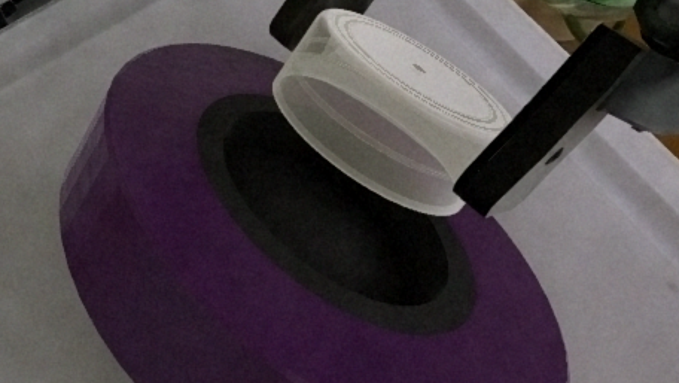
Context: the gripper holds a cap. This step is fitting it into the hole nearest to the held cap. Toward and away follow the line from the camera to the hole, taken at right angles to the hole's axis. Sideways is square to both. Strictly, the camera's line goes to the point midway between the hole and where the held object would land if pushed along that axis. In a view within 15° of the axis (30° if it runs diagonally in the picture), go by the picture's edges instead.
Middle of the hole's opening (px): (334, 196)
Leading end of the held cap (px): (365, 137)
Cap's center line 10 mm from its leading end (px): (394, 100)
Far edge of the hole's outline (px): (367, 154)
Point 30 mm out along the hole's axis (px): (433, 76)
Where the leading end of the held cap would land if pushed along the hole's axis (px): (350, 156)
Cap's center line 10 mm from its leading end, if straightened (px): (394, 101)
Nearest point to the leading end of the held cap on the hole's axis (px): (351, 176)
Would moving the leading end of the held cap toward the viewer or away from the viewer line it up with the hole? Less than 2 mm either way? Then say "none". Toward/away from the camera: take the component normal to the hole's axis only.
Toward
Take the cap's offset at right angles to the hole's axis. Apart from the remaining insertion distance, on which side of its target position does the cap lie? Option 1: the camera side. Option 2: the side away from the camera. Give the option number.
2
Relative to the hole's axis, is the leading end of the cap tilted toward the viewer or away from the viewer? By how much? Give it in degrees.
4.3 deg toward
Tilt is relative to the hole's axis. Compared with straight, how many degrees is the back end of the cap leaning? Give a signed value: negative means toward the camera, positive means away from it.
+4.3°
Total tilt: 4.5 deg
